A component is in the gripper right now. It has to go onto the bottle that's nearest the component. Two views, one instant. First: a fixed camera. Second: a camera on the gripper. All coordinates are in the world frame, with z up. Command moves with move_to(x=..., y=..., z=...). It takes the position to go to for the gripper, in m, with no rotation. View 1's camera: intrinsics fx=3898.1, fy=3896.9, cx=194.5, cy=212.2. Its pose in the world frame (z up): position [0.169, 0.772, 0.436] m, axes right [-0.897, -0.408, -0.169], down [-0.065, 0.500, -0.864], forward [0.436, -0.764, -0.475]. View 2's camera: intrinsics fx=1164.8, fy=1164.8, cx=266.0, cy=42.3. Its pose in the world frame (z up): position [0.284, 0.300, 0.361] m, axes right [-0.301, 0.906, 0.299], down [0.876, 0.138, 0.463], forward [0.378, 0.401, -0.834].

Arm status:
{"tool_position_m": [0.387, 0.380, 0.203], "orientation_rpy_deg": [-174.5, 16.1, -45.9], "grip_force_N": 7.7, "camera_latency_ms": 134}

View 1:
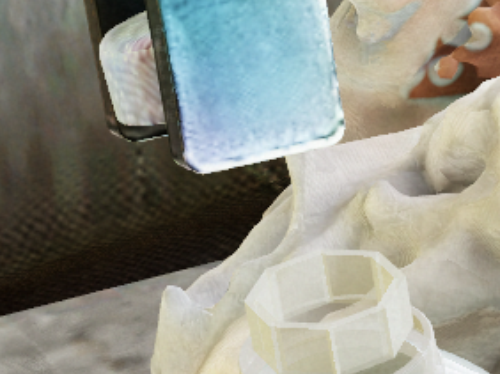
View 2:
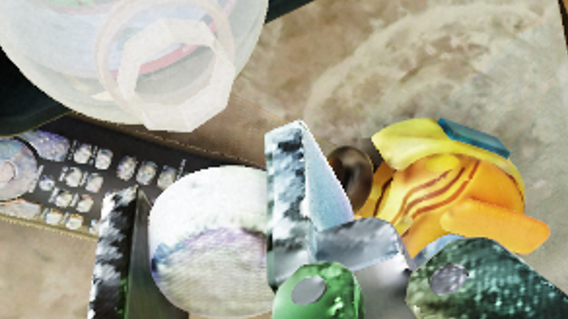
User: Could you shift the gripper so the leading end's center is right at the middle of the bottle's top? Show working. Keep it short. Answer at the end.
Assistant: Now at [0.387, 0.380, 0.203]
Move by [-0.009, -0.003, -0.031]
x: 0.387 - 0.009 = 0.378
y: 0.380 - 0.003 = 0.377
z: 0.203 - 0.031 = 0.172
Answer: move_to(x=0.378, y=0.377, z=0.172)
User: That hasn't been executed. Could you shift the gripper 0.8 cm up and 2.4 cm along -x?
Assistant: move_to(x=0.363, y=0.380, z=0.211)
